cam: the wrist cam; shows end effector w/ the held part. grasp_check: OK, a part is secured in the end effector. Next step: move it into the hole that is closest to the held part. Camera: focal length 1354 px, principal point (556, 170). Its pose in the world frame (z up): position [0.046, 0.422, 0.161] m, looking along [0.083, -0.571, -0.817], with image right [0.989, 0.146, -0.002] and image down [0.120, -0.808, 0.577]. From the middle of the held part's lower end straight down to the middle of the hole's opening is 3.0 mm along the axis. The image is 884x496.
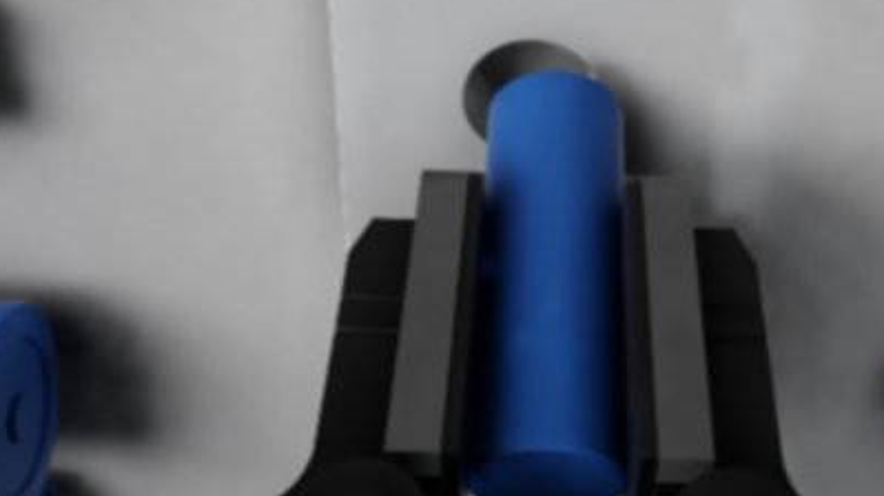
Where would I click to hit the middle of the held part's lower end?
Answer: (555, 114)
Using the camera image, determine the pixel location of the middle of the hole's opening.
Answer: (532, 100)
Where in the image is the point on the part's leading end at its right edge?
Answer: (622, 115)
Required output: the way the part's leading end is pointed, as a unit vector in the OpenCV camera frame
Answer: [0.02, -0.77, 0.63]
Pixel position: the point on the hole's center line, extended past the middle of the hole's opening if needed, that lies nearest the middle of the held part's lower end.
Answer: (531, 114)
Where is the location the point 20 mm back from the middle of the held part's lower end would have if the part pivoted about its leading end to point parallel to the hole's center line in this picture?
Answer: (555, 213)
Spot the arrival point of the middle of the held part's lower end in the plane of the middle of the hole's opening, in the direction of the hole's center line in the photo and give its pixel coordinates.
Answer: (556, 100)
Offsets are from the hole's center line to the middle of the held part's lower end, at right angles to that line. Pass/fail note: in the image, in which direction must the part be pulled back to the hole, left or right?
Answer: Left
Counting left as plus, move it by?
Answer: 3 mm
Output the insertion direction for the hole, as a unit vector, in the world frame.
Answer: [0.00, 0.00, -1.00]
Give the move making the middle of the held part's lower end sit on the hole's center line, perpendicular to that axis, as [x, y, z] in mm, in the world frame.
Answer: [-2.9, -0.4, 0.0]
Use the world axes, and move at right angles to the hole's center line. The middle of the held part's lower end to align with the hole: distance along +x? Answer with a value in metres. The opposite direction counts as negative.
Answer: -0.003
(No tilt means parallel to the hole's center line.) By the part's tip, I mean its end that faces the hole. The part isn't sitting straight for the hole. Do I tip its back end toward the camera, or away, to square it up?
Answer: Toward
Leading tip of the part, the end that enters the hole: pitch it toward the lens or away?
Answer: Away
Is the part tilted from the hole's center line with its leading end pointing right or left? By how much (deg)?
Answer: 1° right
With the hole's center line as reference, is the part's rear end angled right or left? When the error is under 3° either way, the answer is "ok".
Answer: ok
